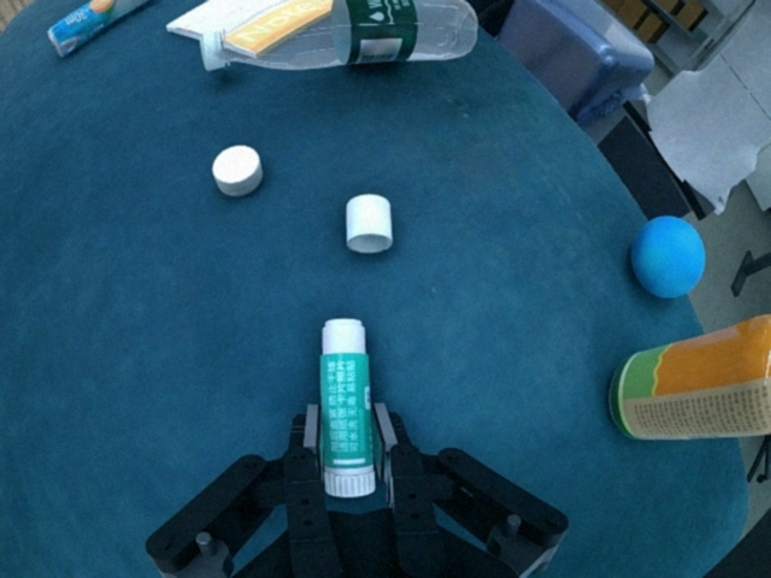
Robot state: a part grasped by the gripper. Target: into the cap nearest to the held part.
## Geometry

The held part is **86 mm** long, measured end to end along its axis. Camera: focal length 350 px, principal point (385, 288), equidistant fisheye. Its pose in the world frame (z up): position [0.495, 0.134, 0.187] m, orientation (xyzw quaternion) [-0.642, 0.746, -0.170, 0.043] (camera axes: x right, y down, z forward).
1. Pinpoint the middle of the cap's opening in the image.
(369, 244)
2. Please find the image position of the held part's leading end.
(343, 322)
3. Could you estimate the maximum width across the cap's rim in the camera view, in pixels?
39
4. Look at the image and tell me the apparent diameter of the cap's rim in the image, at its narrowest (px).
17
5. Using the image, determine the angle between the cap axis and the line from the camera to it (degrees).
65
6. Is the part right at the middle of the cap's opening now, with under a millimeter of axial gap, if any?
no
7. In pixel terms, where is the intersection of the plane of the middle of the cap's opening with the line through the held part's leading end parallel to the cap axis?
(342, 244)
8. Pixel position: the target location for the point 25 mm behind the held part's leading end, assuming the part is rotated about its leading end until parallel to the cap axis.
(344, 371)
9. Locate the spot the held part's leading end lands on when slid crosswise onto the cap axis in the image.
(372, 322)
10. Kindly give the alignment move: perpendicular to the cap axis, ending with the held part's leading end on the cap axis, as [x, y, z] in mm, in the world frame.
[-1.9, -14.8, 1.0]
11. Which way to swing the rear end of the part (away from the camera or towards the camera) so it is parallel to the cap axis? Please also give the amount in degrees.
0°
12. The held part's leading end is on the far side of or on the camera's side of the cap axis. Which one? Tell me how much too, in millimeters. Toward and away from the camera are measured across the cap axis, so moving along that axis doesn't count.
0 mm
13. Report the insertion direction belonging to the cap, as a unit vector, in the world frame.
[0.99, -0.12, 0.00]
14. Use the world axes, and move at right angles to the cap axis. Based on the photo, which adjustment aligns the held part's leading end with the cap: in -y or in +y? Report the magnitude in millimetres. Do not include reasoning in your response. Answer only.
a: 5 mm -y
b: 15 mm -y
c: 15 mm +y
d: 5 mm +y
b
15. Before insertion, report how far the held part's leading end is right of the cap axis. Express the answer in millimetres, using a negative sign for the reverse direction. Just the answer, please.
-15
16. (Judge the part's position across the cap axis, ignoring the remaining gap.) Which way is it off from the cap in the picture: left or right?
Left
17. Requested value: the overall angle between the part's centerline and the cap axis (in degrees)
0
